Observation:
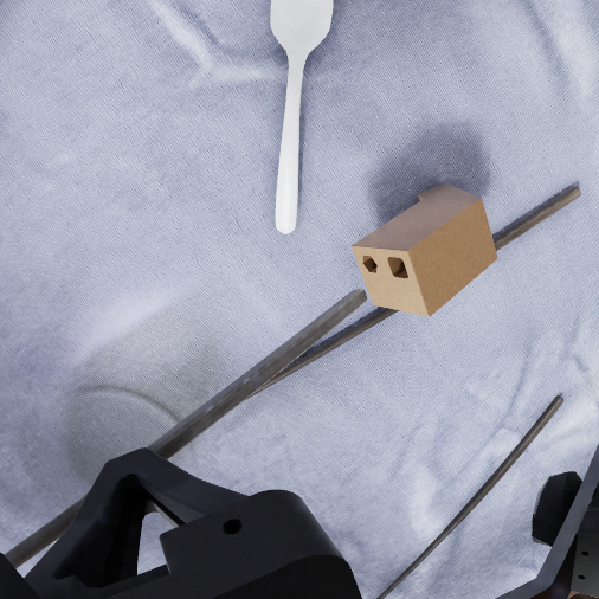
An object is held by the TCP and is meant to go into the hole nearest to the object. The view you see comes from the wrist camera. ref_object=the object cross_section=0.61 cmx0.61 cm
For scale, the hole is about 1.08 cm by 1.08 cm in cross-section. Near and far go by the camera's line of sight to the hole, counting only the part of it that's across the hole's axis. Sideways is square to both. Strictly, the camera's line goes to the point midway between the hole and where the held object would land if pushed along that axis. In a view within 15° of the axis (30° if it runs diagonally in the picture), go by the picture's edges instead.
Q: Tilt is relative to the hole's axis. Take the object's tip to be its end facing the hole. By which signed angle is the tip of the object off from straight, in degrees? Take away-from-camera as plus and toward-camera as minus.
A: +12°
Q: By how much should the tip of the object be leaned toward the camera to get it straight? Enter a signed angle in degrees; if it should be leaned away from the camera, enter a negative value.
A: 12°
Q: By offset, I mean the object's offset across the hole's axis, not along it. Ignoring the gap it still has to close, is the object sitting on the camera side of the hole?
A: Yes
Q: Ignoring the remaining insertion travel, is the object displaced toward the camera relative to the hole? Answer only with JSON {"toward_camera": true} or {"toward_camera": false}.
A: {"toward_camera": true}
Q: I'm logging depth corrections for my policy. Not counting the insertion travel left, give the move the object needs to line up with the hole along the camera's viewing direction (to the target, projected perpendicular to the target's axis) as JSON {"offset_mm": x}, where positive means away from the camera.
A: {"offset_mm": 7}
